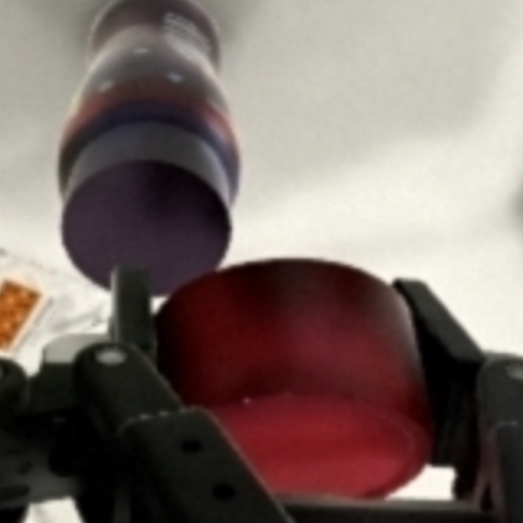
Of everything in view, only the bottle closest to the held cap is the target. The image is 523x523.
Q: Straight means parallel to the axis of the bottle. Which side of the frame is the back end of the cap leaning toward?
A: Left

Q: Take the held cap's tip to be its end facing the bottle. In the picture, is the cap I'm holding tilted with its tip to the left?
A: No

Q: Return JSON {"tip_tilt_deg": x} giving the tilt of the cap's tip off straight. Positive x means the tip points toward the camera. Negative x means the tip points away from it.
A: {"tip_tilt_deg": 12}

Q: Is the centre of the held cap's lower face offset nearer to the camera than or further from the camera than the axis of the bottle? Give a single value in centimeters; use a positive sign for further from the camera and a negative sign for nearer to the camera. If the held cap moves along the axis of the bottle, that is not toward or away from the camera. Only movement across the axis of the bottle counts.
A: -0.12
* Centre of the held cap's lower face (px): [275, 338]
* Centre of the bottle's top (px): [146, 234]
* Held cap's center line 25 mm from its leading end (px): [284, 453]
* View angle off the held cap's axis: 56°
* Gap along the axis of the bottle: 3.97 cm
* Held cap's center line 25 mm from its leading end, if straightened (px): [291, 437]
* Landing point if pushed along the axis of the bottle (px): [256, 223]
